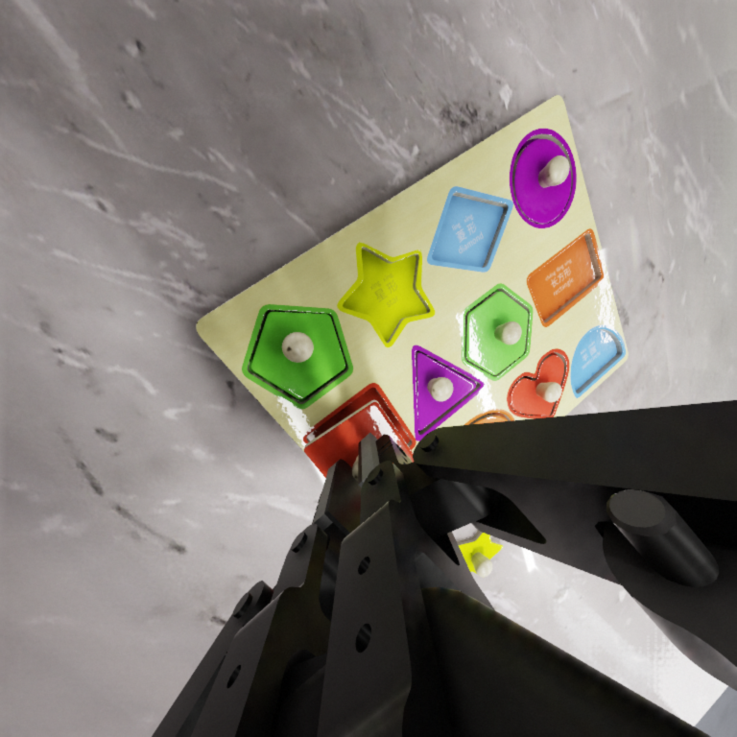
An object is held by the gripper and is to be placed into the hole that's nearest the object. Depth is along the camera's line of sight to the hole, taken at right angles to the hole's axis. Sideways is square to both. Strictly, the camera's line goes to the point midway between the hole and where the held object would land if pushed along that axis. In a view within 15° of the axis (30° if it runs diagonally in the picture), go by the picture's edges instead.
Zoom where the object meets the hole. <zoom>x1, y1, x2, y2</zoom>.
<zoom>250, 330, 460, 540</zoom>
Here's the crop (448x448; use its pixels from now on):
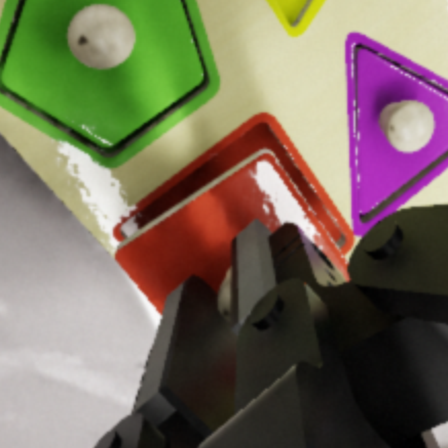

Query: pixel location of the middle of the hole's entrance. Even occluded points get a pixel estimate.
(241, 236)

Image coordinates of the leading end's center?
(240, 263)

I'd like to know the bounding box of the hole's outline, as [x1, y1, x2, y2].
[114, 117, 350, 349]

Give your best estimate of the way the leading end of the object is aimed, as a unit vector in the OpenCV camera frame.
[-0.11, -0.19, 0.98]

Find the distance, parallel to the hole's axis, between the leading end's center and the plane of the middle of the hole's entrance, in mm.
11 mm

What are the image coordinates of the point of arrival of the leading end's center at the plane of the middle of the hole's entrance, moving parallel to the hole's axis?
(229, 241)

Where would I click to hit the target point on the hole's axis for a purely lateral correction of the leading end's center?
(253, 257)

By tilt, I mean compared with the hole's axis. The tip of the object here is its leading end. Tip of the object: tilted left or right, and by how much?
Right by 10°

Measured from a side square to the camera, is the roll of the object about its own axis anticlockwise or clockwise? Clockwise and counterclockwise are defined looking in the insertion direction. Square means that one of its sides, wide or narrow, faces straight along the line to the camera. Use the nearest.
Anticlockwise

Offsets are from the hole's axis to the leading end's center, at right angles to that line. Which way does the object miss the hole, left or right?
left

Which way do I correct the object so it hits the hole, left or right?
right
